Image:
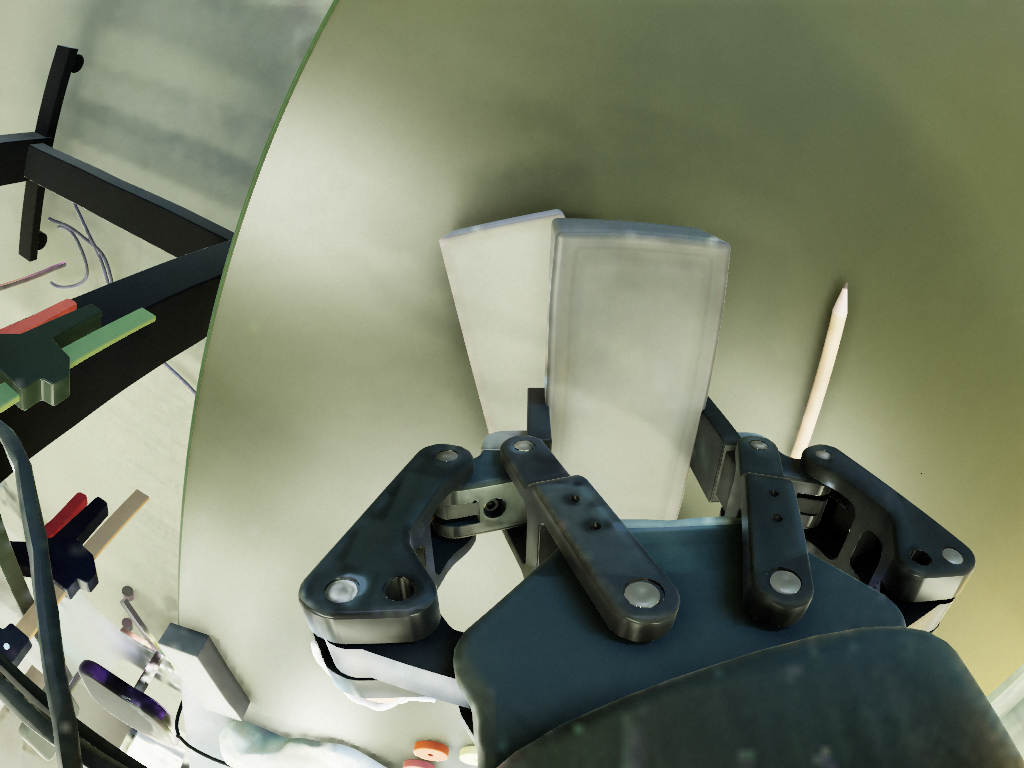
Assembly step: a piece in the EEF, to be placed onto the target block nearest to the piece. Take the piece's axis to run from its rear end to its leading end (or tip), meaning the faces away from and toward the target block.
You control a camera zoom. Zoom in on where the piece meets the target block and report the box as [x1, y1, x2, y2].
[340, 60, 870, 590]
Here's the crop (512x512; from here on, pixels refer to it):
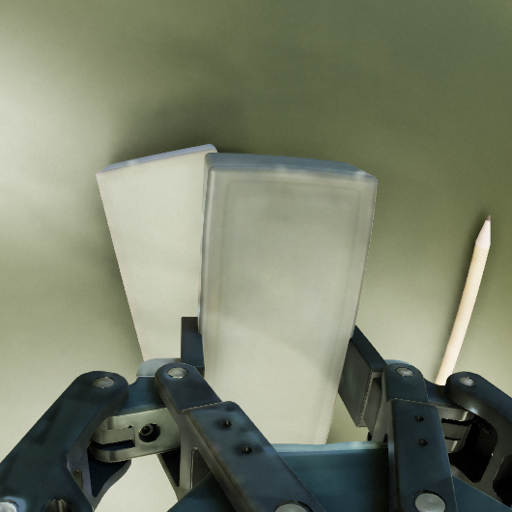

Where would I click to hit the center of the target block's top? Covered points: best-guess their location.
(185, 304)

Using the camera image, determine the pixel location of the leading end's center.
(262, 322)

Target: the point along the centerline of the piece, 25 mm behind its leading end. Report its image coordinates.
(272, 357)

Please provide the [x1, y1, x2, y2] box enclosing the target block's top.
[95, 149, 258, 426]

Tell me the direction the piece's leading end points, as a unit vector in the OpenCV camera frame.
[0.04, -0.44, 0.90]

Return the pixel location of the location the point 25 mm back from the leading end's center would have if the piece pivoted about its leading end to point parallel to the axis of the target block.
(272, 355)

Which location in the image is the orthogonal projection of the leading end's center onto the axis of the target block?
(185, 330)

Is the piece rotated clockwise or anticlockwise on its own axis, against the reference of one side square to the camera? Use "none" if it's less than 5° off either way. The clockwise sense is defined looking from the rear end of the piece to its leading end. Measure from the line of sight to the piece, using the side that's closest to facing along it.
clockwise

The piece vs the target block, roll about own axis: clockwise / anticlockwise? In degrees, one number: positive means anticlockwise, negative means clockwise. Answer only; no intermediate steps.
-13

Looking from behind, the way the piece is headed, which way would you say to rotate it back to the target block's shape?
Counterclockwise.

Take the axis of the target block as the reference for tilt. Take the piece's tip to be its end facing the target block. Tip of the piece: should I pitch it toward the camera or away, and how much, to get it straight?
Away, 2°

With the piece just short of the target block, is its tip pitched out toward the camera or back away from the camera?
Out toward the camera

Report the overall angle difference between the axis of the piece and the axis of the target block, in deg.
2°
